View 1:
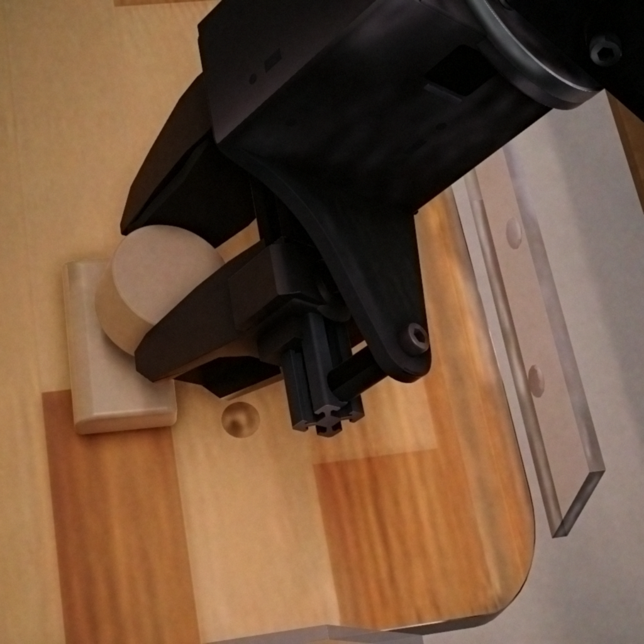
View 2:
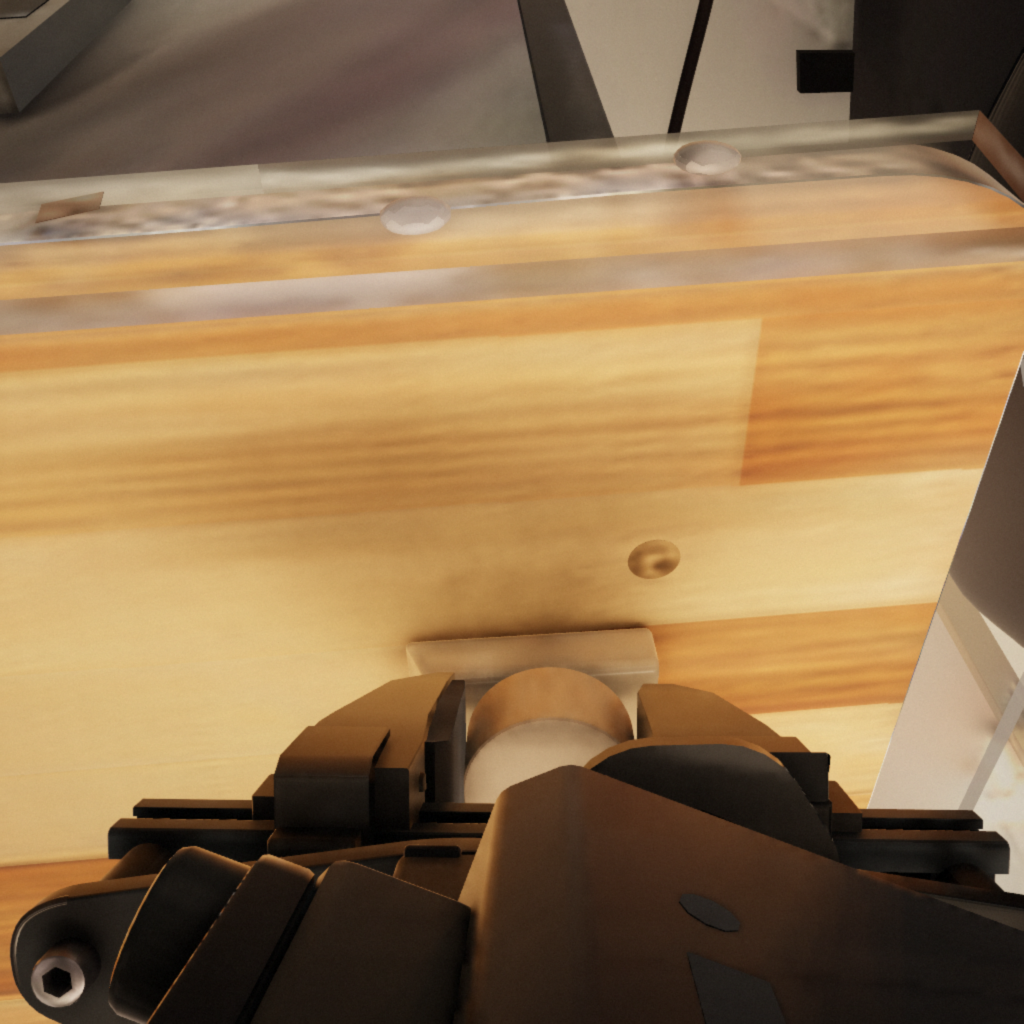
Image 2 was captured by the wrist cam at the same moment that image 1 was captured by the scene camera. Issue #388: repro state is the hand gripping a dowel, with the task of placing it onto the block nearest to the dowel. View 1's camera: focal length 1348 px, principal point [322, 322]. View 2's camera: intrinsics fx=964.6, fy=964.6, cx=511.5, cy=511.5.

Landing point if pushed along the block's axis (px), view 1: [153, 330]
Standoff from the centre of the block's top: 10 mm

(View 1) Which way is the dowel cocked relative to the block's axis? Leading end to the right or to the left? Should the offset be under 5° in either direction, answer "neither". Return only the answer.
Left
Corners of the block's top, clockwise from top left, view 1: [67, 258], [158, 251], [176, 410], [81, 420]
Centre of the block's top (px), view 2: [544, 714]

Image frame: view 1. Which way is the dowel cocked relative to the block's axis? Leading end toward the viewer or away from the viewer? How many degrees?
6° toward
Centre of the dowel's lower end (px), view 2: [549, 736]
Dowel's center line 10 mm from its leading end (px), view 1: [167, 287]
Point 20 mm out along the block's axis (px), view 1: [119, 293]
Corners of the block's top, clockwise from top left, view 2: [425, 683], [661, 668], [652, 743], [434, 758]
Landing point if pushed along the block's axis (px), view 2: [544, 688]

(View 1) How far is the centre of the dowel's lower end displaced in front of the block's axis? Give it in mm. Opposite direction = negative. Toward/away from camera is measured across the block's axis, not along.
-1

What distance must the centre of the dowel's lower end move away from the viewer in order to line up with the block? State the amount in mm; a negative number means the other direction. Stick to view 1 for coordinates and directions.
-1
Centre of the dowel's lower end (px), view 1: [153, 310]
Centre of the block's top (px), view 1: [121, 332]
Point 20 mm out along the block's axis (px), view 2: [555, 814]
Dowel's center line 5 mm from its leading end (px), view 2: [550, 755]
